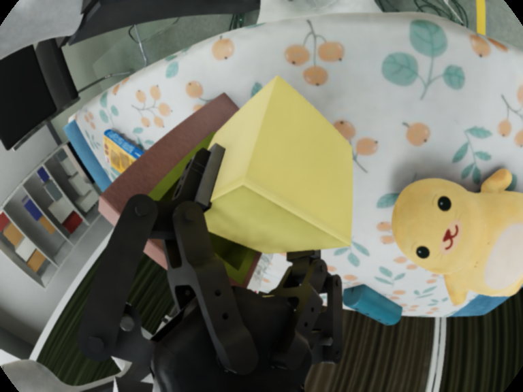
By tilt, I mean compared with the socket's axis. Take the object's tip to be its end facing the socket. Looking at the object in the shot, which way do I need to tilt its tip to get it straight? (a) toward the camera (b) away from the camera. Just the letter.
a

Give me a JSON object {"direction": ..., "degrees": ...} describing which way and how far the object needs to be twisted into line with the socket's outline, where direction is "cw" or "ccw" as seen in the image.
{"direction": "cw", "degrees": 17}

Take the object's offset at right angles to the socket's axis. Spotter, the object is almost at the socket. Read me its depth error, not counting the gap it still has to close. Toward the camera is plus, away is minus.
-4.0 mm
